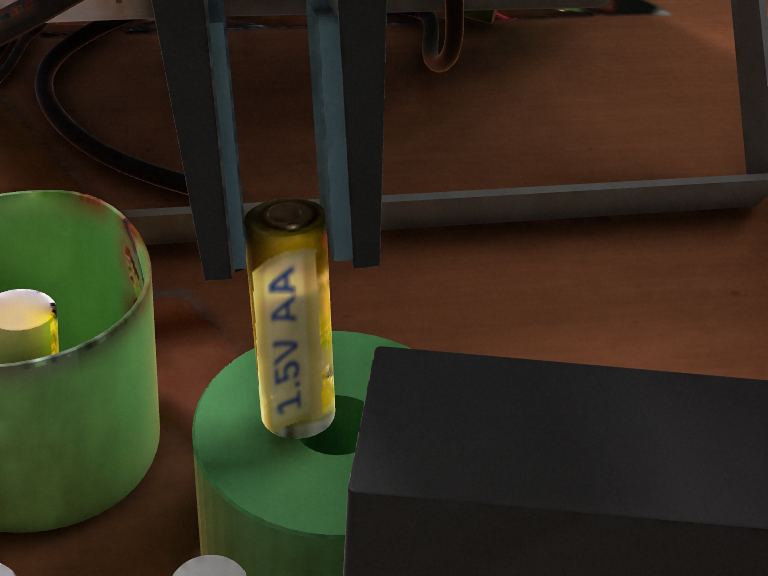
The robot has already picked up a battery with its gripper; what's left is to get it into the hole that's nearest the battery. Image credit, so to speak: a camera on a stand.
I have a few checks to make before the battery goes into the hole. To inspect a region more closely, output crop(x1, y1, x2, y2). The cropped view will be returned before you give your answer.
crop(40, 180, 420, 560)
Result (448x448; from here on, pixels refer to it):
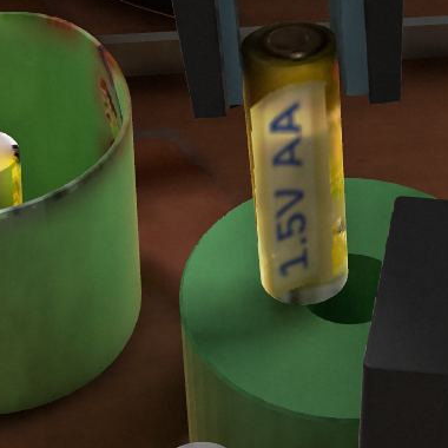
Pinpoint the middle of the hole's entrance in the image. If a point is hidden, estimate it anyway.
(349, 286)
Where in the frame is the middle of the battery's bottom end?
(304, 277)
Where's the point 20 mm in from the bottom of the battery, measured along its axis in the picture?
(297, 178)
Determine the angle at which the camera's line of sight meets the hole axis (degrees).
44
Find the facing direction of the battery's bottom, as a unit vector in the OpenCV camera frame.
[0.01, 0.83, 0.56]
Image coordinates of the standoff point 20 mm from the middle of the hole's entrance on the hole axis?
(353, 197)
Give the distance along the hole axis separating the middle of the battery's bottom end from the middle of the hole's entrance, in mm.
3.8
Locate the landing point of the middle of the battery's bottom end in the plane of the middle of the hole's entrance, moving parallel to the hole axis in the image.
(304, 293)
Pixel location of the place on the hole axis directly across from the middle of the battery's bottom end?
(350, 269)
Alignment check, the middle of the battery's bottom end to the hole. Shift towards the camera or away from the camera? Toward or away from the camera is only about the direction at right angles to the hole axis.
Away
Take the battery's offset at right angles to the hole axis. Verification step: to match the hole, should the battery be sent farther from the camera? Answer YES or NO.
YES
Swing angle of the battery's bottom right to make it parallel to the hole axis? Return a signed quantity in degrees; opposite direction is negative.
-4
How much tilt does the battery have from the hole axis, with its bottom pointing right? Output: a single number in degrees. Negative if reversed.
4
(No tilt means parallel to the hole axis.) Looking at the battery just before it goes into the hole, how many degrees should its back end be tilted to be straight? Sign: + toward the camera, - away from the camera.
+5°
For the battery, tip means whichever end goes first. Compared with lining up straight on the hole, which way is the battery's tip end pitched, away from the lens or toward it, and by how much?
Toward the lens, 5°
